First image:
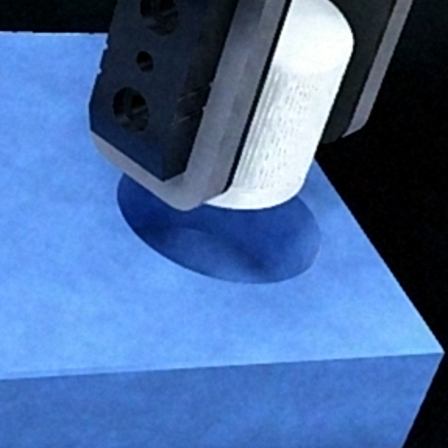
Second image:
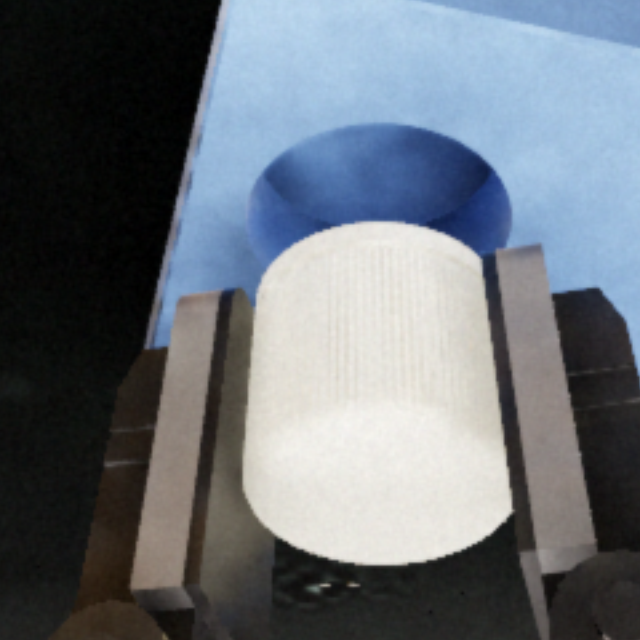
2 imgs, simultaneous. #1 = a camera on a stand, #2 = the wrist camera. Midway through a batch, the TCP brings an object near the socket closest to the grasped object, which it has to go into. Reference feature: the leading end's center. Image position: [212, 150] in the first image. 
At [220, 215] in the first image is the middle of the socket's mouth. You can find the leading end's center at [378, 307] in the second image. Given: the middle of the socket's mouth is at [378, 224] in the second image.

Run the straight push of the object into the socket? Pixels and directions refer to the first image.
No. Shift the object 4.3 mm right and 3.9 mm closer to the camera. Then push it straight in.
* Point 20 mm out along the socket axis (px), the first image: [257, 108]
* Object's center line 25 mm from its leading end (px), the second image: [381, 493]
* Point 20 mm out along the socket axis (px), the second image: [380, 355]
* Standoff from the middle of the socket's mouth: 8.1 mm
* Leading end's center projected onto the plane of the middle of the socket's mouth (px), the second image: [377, 257]
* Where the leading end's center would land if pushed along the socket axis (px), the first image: [198, 192]
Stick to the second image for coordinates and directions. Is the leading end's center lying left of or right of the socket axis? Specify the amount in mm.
Left, 0.2 mm
